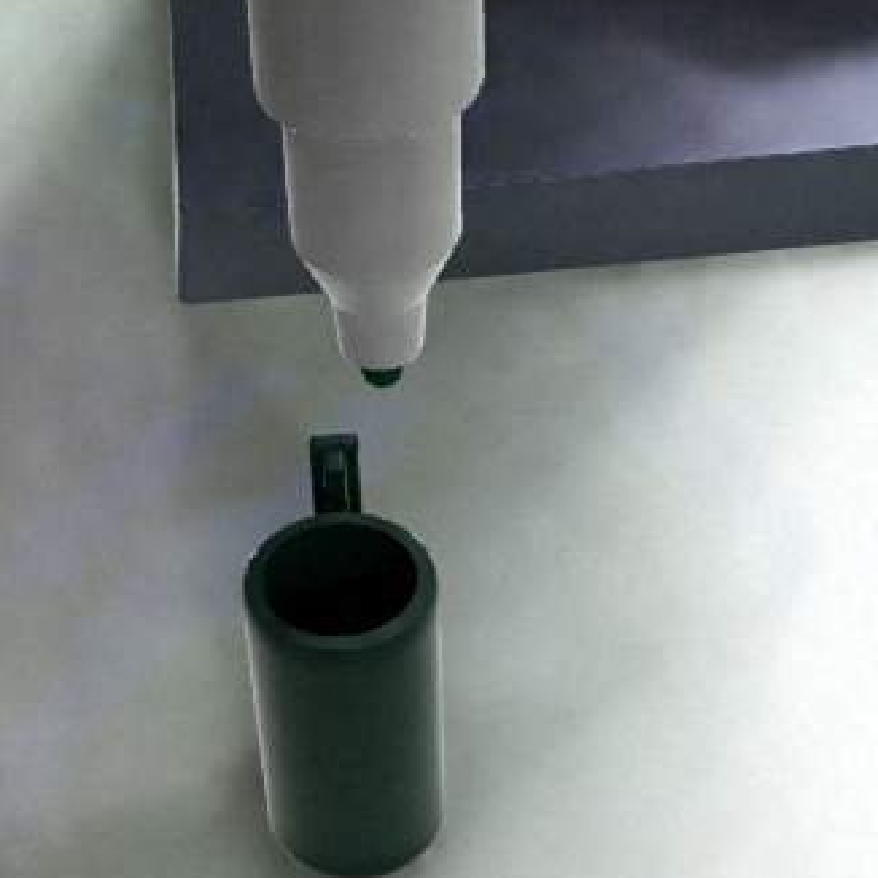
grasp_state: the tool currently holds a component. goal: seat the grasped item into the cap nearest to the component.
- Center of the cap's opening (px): (339, 579)
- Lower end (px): (382, 381)
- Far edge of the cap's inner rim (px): (336, 524)
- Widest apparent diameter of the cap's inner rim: 158 px
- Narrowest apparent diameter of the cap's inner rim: 111 px
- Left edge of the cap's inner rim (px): (260, 584)
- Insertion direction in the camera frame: [0.09, 0.70, 0.70]
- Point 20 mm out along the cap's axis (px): (326, 408)
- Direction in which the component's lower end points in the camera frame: [0.09, 0.71, 0.69]
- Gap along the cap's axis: 16.5 mm
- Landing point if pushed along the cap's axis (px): (389, 520)
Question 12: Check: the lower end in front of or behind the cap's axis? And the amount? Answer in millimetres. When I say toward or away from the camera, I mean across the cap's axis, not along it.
7.1 mm behind
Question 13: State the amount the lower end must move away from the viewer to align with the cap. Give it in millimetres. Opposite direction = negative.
-7.1
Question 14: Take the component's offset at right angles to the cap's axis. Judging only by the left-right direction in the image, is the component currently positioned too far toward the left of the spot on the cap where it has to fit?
No
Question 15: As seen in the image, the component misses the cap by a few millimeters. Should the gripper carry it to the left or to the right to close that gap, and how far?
To the left, 4.8 mm
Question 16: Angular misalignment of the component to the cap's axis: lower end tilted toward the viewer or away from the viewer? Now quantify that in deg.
1 degree toward
